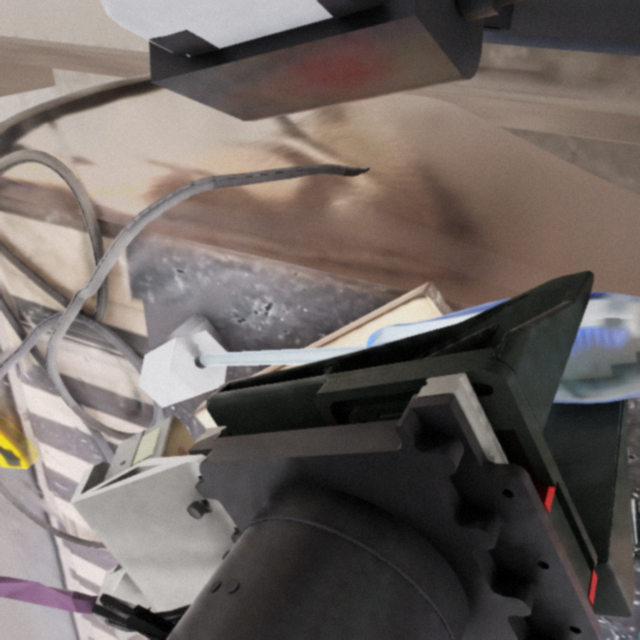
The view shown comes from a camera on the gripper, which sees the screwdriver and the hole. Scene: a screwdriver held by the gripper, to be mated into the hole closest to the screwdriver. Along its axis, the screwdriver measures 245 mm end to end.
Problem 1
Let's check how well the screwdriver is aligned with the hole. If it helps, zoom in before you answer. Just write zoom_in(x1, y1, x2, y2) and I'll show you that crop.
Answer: zoom_in(150, 290, 250, 390)
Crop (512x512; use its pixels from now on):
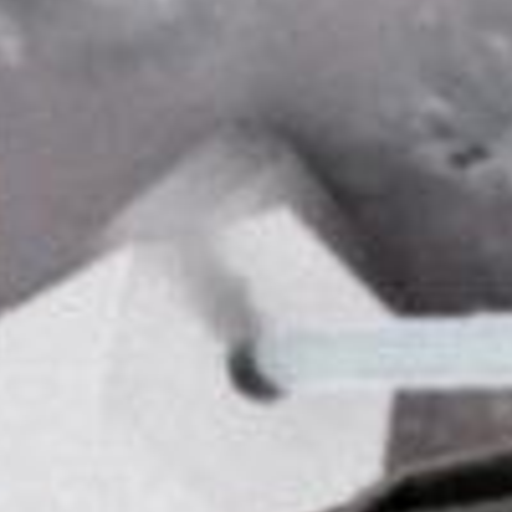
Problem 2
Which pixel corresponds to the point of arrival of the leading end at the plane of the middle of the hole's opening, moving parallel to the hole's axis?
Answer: (261, 364)
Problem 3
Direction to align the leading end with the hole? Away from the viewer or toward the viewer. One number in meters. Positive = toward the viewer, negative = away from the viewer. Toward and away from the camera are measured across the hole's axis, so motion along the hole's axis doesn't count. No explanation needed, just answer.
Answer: 0.0002
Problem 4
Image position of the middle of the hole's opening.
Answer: (261, 366)
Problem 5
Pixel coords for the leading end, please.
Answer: (275, 357)
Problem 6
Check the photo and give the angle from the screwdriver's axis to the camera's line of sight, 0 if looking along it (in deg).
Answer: 31
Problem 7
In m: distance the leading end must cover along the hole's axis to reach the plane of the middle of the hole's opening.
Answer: 0.0034 m
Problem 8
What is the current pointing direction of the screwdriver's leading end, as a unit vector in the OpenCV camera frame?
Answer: [-0.68, 0.07, 0.73]
